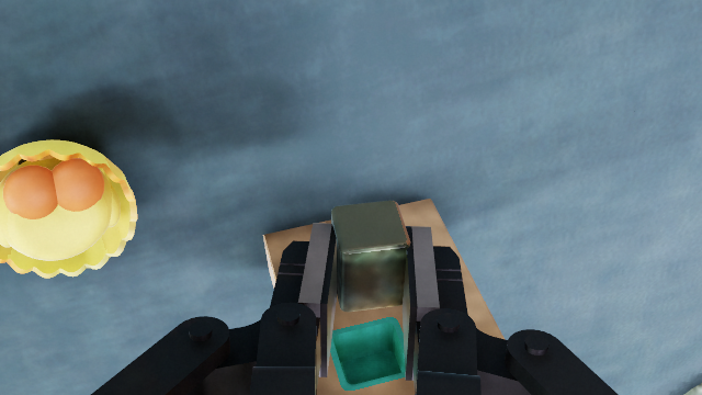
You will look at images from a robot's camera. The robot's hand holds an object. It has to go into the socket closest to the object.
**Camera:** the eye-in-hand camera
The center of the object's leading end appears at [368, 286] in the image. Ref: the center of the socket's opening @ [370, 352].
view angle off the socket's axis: 37.9 deg
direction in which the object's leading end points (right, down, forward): [-0.01, 0.76, 0.65]
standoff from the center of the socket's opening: 28.5 mm
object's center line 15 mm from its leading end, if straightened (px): [366, 247]
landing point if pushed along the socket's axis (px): [371, 351]
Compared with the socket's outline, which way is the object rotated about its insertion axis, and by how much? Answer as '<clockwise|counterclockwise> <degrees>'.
clockwise 5.4
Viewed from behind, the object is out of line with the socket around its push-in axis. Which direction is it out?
Clockwise
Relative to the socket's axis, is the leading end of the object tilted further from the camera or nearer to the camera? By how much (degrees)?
0.9 deg nearer
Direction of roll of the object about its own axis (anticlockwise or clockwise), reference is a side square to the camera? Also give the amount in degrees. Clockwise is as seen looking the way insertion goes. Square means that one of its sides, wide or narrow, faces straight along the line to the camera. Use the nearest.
11.8 deg anticlockwise
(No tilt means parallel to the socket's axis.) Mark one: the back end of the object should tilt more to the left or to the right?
left
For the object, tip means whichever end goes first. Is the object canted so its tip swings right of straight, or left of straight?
Left
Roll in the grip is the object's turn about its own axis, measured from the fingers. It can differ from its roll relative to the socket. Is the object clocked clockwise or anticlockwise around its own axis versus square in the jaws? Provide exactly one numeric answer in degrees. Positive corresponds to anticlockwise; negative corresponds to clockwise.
12.2
